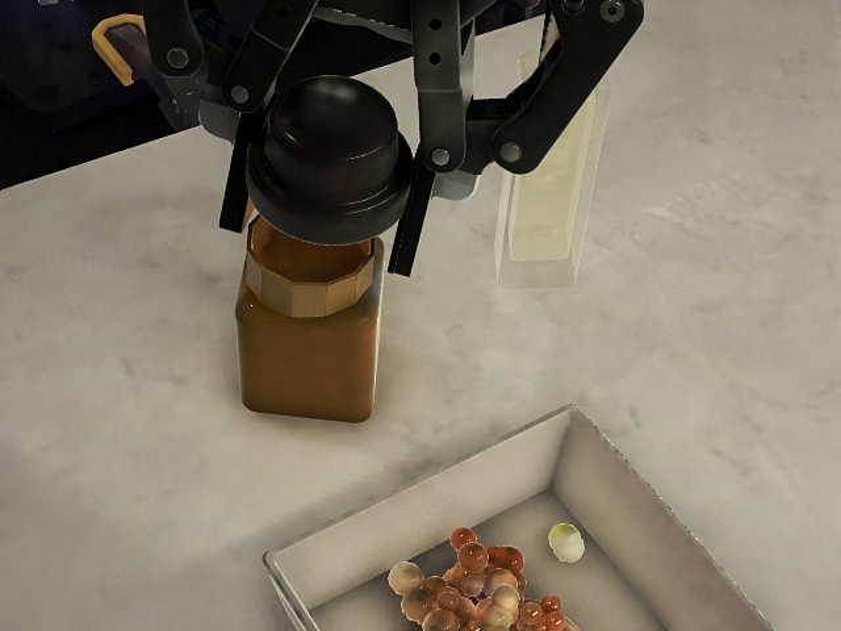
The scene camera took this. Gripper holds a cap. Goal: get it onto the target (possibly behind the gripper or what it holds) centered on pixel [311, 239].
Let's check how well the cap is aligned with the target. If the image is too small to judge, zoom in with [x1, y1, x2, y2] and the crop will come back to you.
[150, 40, 480, 370]
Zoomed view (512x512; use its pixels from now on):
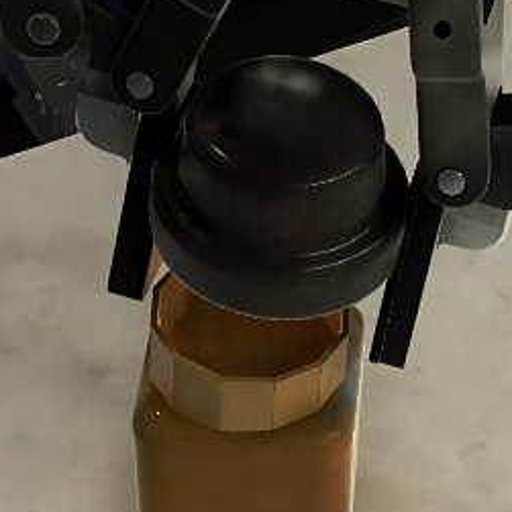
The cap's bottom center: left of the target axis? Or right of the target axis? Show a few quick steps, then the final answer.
Bottom at (277, 233), target at (250, 309)
Gap along the axis ≈ 24.1 mm
Pushed straight on, it lands at (273, 324)
Its miss has a component of 23.1 px right
Scale that way ≈ 5.23 px/mm
Offset = 23.1 / 5.23 = 4.4 mm
=> Right
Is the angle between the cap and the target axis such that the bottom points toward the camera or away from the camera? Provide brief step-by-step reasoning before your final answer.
If it were straight, the cap would be seen about 47° from end-on
It's seen about 39° from end-on
Its top leans 47 - 39 = 8° toward the camera, so its bottom points away from the camera
=> Away
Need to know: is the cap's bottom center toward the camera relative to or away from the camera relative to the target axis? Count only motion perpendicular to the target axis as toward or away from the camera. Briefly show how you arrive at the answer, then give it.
Bottom at (277, 233), target at (250, 309)
Gap along the axis ≈ 24.1 mm
Pushed straight on, it lands at (273, 324)
Its miss has a component of 14.2 px toward the camera
Scale that way ≈ 3.71 px/mm
Offset = 14.2 / 3.71 = 3.8 mm
=> Toward
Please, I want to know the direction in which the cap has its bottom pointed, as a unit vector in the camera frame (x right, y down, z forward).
[-0.09, 0.57, 0.82]
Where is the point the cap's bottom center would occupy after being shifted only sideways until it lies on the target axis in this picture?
(254, 217)
